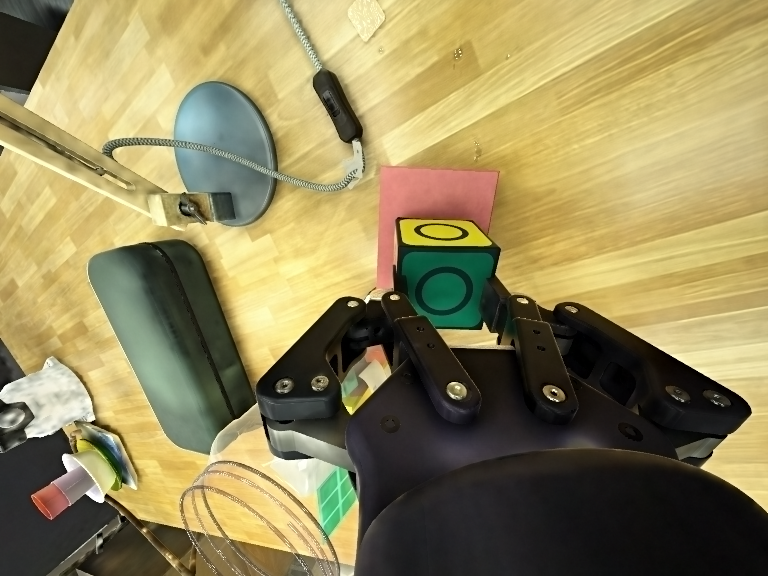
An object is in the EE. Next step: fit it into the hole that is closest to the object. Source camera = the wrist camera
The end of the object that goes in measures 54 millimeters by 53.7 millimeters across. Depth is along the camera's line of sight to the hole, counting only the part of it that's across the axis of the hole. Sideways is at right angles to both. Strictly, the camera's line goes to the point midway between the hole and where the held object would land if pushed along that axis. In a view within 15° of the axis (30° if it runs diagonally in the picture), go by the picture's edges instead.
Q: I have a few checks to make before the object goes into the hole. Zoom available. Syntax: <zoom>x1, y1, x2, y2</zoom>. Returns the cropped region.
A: <zoom>360, 170, 520, 330</zoom>
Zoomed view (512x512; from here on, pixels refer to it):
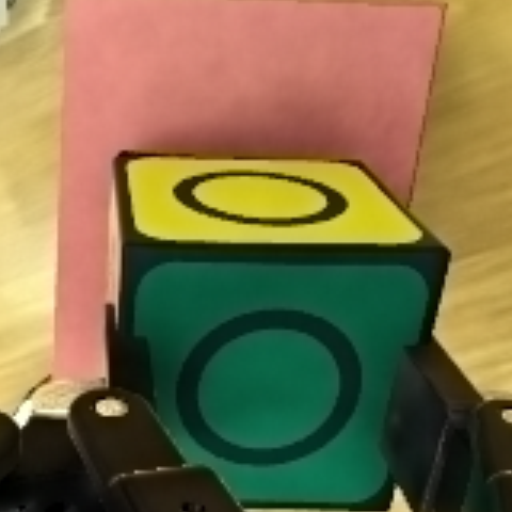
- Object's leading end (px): (225, 272)
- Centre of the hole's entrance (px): (226, 276)
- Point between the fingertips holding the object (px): (252, 347)
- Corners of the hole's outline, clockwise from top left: (116, 151), (363, 164), (327, 391), (103, 376)
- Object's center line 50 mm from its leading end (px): (263, 377)
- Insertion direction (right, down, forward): [0.07, -0.36, 0.93]
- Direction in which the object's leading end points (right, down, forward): [0.01, -0.48, 0.88]
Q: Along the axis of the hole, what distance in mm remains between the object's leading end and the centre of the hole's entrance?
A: Hard to tell from this far: about 0 to 15 mm. A closer look would help.
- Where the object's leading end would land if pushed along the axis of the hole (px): (223, 266)
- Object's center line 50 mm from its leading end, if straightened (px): (249, 344)
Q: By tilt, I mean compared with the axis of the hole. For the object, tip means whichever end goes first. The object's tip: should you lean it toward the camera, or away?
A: away
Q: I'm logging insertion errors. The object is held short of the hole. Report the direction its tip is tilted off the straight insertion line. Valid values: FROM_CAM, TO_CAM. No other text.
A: TO_CAM
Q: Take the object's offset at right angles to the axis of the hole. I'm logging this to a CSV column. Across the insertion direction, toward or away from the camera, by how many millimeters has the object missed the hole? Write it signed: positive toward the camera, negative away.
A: 2.5
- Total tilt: 8°
